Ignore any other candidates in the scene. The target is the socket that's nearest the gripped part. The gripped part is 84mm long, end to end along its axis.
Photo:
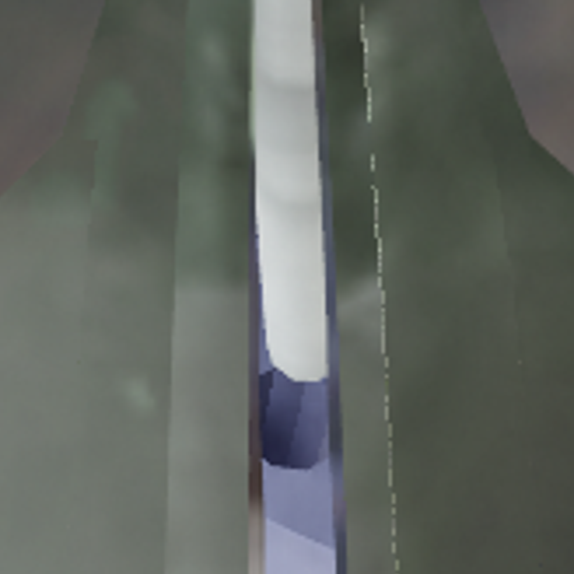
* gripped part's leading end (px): (306, 349)
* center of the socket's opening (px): (290, 417)
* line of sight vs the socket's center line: 29°
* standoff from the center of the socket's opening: 8.2 mm
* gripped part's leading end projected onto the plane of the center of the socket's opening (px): (294, 399)
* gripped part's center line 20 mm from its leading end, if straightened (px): (338, 205)
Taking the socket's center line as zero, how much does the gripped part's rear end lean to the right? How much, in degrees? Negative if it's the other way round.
-8
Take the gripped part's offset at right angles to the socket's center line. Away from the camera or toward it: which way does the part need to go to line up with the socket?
toward
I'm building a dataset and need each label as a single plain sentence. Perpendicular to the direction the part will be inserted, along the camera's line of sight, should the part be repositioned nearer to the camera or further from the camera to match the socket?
It should be repositioned nearer to the camera.
